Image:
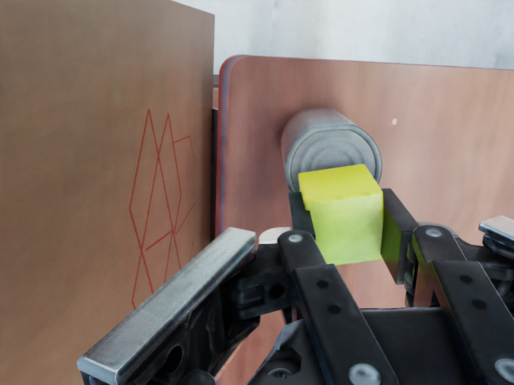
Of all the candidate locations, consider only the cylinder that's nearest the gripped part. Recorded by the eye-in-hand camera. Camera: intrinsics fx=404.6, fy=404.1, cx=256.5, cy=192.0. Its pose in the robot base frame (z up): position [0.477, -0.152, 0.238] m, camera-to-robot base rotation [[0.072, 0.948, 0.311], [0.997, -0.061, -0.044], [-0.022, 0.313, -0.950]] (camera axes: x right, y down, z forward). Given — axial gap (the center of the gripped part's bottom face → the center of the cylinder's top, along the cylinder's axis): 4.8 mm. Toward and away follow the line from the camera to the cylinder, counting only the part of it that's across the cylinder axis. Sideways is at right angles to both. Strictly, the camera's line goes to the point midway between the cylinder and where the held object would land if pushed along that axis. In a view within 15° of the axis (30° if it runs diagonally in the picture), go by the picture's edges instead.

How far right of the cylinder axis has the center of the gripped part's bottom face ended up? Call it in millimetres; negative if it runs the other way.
-5.9
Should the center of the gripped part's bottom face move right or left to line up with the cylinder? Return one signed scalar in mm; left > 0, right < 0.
-5.9
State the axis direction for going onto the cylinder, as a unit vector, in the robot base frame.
[0.00, 0.00, -1.00]
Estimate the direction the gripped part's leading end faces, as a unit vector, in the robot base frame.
[-0.12, -0.01, -0.99]
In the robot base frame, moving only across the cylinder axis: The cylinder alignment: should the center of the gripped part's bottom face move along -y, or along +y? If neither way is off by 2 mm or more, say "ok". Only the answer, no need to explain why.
ok
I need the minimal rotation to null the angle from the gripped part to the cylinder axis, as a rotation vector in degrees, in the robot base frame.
[1, -7, 0]
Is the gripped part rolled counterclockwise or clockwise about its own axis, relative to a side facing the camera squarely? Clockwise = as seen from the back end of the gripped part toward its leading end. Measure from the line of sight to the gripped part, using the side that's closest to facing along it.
Clockwise
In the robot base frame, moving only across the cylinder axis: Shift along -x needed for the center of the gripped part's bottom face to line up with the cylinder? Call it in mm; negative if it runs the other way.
12.1
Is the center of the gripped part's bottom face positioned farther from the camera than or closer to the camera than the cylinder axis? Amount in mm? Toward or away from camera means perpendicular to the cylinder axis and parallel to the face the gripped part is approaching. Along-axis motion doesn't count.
Farther, 10.6 mm
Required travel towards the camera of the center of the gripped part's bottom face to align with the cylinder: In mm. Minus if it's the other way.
10.6
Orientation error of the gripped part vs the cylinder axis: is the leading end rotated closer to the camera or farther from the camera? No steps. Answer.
Closer
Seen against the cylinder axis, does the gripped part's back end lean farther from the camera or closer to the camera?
Farther
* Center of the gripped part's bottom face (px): (333, 198)
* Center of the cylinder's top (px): (333, 169)
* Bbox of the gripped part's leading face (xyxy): [297, 162, 367, 232]
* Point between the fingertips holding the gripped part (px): (338, 211)
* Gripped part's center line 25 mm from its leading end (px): (344, 227)
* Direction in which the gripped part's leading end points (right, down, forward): [0.00, -0.43, 0.90]
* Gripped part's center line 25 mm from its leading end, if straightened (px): (343, 220)
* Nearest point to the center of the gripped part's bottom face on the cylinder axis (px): (335, 172)
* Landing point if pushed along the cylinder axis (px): (332, 195)
